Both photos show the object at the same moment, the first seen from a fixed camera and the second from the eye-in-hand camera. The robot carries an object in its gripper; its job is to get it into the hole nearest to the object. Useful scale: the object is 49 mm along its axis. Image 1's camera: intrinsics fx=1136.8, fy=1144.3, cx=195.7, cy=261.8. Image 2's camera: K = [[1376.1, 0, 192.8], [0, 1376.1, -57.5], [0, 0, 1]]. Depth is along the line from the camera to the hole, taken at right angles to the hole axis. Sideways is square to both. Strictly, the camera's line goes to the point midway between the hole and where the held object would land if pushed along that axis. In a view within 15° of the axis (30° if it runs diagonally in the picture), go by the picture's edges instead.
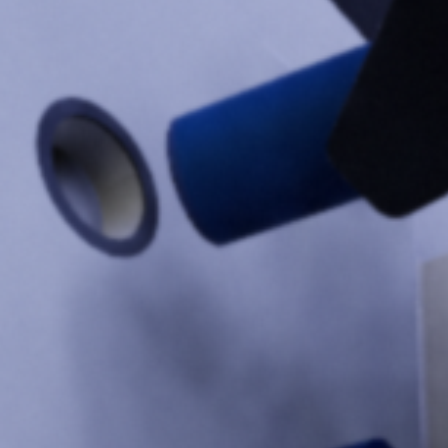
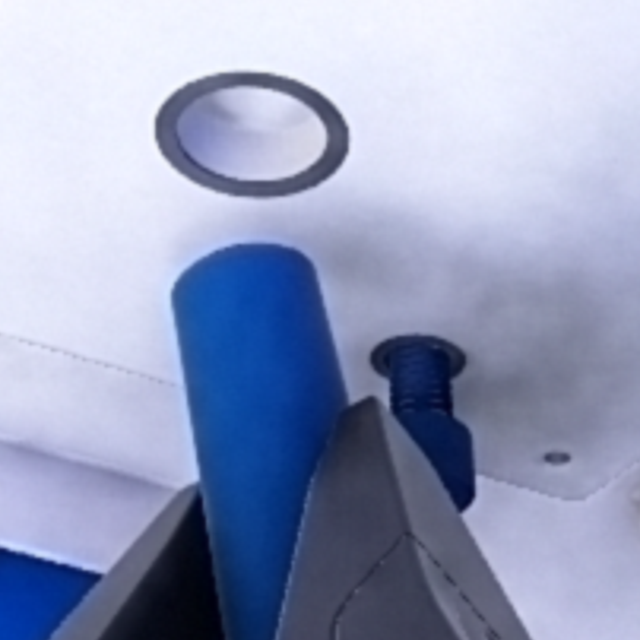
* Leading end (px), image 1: (196, 182)
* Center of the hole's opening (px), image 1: (100, 176)
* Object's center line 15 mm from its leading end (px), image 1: (312, 140)
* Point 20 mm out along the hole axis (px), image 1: (220, 110)
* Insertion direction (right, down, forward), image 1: [-0.76, 0.35, 0.55]
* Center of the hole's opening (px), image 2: (251, 137)
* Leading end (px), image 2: (243, 284)
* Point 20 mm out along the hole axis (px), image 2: (238, 289)
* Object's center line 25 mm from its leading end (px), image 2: (289, 505)
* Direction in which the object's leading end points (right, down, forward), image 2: [-0.15, -0.66, 0.74]
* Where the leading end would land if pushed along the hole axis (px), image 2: (251, 177)
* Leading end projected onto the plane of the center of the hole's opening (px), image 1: (108, 228)
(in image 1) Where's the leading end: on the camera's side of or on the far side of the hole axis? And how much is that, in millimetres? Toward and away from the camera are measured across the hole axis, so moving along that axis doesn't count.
Camera's side, 4 mm
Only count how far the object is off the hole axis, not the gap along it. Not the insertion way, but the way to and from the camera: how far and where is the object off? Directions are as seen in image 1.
4 mm too close to the camera
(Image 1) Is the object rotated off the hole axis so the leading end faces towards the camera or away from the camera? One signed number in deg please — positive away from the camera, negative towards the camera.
-12
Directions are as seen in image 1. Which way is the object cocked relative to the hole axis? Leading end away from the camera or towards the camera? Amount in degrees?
Towards, 12 deg
